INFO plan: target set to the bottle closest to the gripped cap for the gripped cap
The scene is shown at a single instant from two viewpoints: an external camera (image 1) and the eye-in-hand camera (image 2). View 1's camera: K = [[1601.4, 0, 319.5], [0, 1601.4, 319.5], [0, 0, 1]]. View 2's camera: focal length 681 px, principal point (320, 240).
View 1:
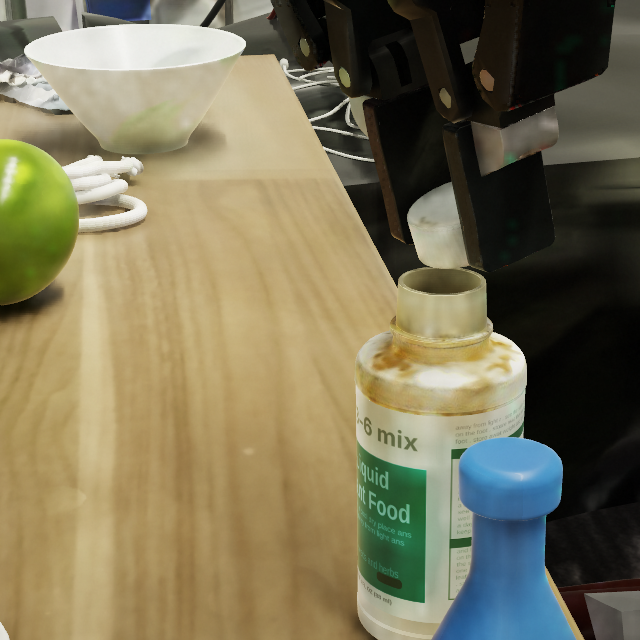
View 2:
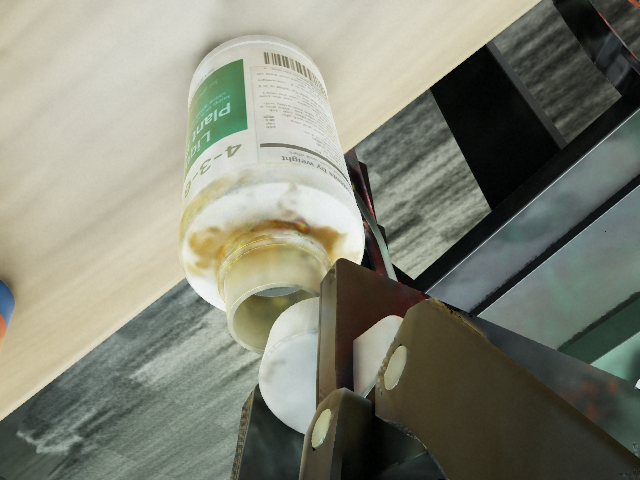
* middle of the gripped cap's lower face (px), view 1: (471, 241)
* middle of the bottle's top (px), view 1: (442, 280)
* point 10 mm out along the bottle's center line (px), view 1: (442, 240)
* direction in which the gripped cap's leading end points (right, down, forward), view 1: [0.32, 0.84, 0.44]
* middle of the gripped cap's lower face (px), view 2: (335, 351)
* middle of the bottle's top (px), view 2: (280, 321)
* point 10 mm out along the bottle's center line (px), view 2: (283, 359)
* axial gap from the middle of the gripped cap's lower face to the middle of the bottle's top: 7 mm
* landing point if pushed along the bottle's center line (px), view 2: (330, 324)
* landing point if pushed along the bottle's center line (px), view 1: (470, 269)
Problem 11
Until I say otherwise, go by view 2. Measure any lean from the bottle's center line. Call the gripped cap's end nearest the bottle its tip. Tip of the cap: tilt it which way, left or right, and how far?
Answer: 14° to the left
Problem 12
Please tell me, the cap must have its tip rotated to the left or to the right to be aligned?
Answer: To the left.
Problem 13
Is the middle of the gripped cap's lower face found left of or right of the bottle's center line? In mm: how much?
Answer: right, 10 mm
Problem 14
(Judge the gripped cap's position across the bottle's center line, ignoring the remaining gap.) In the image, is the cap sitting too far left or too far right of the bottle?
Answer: Right
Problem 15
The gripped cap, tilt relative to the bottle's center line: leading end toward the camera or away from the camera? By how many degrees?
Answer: away, 13°
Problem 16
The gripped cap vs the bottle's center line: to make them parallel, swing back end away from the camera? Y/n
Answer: yes
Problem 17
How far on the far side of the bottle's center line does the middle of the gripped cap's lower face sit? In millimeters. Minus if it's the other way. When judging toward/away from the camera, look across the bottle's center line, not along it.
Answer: 3
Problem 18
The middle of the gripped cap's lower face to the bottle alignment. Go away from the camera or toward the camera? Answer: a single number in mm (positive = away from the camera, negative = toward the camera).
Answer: -3
